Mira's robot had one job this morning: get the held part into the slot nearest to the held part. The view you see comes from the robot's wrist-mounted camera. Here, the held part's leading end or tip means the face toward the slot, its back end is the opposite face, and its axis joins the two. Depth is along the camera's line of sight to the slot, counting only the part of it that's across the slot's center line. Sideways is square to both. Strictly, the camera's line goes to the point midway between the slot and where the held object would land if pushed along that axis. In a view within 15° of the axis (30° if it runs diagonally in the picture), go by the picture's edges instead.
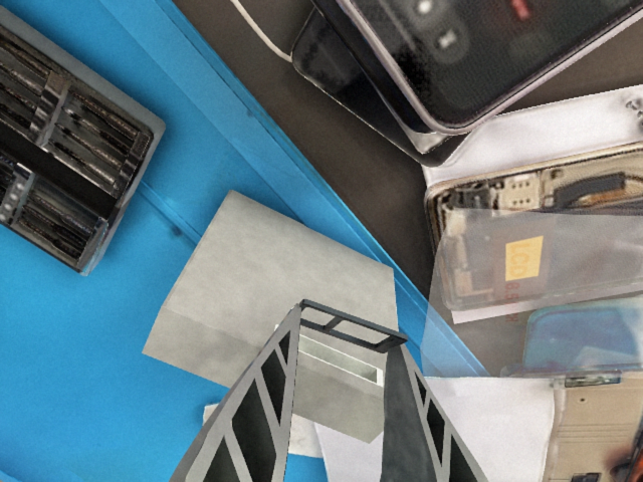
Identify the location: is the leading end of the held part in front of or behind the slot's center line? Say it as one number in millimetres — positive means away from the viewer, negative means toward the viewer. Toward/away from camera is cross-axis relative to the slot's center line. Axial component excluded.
-12
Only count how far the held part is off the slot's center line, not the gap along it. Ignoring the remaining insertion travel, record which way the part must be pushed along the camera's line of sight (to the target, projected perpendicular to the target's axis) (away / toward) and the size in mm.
Away, 12 mm
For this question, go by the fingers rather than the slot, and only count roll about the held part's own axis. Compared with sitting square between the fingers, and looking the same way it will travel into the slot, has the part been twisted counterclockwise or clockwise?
clockwise
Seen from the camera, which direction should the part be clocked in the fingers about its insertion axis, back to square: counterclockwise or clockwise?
counterclockwise
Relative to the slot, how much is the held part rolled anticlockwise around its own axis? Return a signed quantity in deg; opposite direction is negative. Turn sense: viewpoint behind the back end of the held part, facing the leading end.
5
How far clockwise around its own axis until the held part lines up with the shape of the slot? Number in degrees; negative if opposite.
5
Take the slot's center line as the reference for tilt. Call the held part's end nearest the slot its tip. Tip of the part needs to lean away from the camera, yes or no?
No
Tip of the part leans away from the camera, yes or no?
Yes
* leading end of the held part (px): (336, 335)
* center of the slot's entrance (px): (330, 355)
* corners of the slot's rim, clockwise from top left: (282, 327), (376, 368), (377, 383), (279, 341)
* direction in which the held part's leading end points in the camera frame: [-0.38, 0.47, 0.80]
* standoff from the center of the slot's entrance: 18 mm
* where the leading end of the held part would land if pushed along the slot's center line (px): (308, 372)
